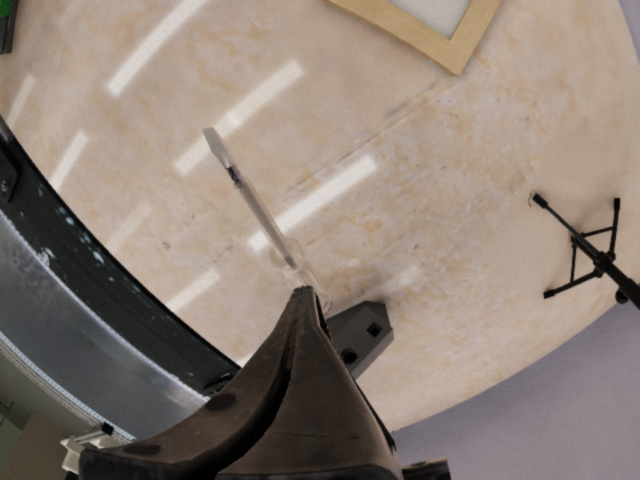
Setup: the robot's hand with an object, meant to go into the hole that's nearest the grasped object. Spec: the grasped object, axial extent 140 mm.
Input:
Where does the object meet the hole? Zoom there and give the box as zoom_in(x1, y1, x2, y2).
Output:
zoom_in(250, 240, 410, 400)
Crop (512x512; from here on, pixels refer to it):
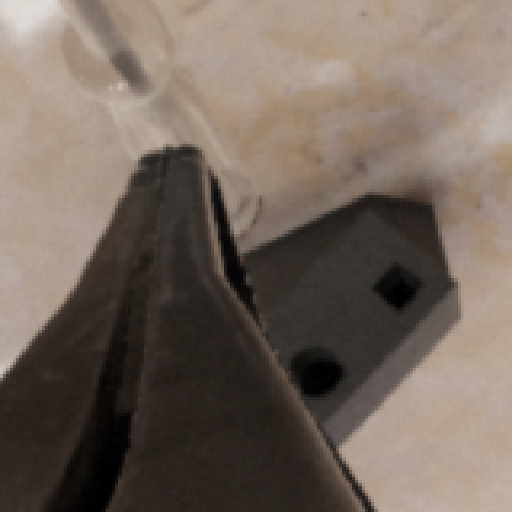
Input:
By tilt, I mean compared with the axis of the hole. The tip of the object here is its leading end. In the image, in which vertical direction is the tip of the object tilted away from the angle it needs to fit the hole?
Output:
Up
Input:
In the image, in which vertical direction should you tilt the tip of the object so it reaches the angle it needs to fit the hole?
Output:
Down
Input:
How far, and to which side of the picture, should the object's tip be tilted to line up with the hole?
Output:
2° to the right
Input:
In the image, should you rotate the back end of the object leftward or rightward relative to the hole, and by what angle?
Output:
Leftward, 2°
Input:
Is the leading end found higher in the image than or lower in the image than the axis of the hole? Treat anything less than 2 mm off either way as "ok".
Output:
higher
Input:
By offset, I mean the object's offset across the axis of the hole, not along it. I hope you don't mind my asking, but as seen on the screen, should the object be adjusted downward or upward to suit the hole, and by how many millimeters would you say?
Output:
Downward, 3.2 mm
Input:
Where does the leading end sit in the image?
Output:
(226, 212)
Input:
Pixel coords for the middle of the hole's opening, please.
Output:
(316, 371)
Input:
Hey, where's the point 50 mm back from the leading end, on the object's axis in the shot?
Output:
(160, 113)
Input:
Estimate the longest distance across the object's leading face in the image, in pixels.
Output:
67 px
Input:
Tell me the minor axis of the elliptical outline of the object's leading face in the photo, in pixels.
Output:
62 px
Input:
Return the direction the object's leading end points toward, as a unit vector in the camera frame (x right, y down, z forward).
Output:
[0.19, 0.47, 0.86]
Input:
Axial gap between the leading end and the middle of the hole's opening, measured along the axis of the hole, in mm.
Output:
Hard to tell at this size: roughly 107 to 139 mm. A closer look would help.
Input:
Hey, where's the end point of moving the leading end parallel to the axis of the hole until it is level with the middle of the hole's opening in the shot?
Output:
(322, 360)
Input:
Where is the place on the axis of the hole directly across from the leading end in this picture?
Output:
(216, 229)
